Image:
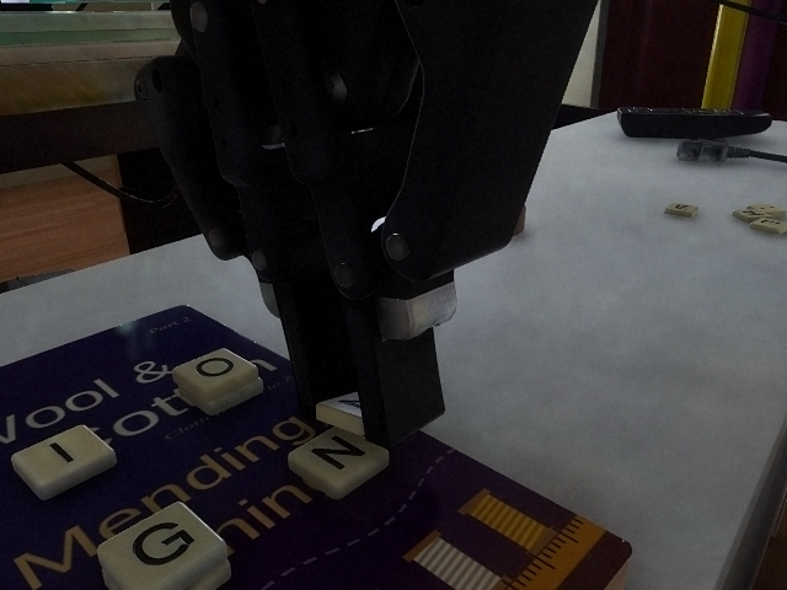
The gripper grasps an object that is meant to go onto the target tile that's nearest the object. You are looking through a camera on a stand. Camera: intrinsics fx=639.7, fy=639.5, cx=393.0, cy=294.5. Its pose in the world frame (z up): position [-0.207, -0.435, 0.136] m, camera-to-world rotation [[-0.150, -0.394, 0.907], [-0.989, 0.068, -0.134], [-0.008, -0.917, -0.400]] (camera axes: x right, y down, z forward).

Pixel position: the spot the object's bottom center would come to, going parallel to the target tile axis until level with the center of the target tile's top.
[366, 435]
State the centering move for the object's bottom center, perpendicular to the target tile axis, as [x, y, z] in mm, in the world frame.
[-5.9, 7.8, 0.0]
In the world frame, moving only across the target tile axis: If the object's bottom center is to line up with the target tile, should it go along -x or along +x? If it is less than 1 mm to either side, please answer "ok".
-x
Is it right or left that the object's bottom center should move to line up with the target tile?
left
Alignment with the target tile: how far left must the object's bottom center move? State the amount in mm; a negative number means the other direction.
7.3
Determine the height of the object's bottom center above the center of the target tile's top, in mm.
5.4
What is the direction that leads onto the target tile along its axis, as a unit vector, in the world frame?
[0.00, 0.00, -1.00]
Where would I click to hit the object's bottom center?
[365, 418]
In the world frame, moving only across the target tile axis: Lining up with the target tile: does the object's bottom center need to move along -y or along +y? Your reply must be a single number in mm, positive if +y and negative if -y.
7.8
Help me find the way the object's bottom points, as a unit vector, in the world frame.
[-0.27, 0.02, -0.96]
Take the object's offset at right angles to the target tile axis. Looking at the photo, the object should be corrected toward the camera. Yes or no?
Yes
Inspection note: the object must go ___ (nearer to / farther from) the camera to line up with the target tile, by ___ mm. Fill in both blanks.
Nearer to, 6.4 mm
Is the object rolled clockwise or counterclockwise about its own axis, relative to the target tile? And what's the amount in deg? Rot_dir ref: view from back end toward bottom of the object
3° clockwise
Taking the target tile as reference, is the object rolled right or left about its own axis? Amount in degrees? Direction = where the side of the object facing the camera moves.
3° left
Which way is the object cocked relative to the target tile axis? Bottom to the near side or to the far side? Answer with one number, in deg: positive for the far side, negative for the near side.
-15
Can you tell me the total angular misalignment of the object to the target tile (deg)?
15
